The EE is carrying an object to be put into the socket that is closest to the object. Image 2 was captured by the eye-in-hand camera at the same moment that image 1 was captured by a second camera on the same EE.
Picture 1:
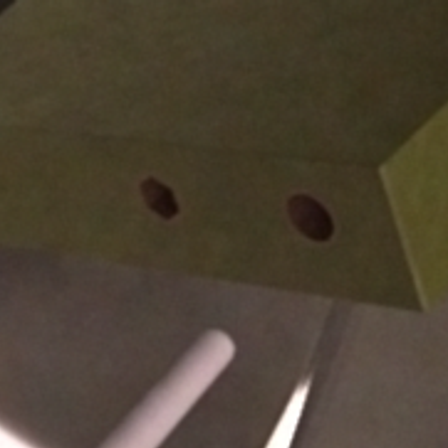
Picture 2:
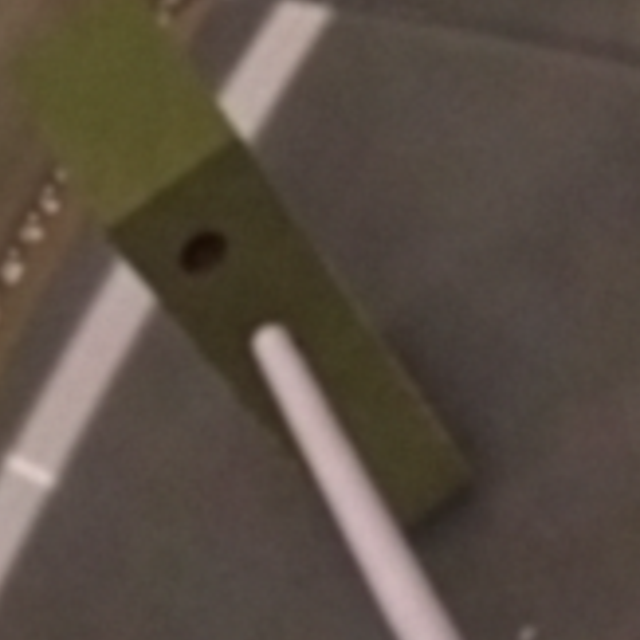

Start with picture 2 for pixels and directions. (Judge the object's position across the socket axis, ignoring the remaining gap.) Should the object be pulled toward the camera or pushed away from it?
pushed
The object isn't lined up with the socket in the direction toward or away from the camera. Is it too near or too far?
Too near
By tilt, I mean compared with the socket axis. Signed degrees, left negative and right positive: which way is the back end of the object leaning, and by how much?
-3°
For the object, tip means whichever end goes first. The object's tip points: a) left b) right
b
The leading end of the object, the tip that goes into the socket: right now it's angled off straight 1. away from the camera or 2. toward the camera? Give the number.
1
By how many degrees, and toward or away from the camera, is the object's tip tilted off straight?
9 degrees, away from the camera.
